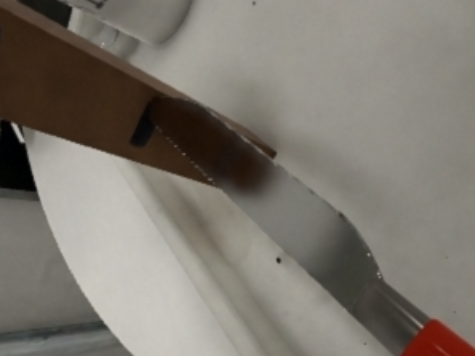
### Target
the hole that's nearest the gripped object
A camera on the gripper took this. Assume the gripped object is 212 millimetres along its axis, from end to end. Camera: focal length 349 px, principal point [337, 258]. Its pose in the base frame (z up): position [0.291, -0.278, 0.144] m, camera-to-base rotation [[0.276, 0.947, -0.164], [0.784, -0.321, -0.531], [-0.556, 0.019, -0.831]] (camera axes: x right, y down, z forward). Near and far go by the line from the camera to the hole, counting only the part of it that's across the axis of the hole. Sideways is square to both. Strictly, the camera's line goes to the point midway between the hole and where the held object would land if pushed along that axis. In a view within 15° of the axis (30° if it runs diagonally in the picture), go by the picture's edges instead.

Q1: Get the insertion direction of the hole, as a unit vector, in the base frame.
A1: [-0.83, -0.56, 0.00]
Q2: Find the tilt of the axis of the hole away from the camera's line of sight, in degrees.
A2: 31
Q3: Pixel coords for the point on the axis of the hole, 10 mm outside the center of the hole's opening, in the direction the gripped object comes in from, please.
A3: [158, 137]
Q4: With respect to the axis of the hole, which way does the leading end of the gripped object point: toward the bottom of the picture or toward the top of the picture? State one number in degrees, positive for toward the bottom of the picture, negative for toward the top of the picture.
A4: 2
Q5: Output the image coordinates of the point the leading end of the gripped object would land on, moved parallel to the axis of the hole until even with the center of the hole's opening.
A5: [151, 99]
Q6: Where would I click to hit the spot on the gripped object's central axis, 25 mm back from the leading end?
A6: [187, 130]
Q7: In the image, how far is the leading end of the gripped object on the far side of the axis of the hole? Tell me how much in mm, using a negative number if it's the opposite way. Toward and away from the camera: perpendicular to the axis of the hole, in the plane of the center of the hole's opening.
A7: -5.8
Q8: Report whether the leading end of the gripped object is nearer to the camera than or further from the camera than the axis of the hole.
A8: Nearer
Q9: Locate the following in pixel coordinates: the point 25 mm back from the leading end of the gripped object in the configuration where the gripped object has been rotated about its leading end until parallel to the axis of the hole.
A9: [185, 131]
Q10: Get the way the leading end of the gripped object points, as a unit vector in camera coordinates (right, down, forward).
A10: [-0.69, -0.59, 0.42]
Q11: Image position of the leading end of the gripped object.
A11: [152, 100]
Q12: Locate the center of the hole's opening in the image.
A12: [146, 125]
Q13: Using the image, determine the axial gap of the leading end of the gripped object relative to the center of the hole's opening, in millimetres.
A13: 1.1
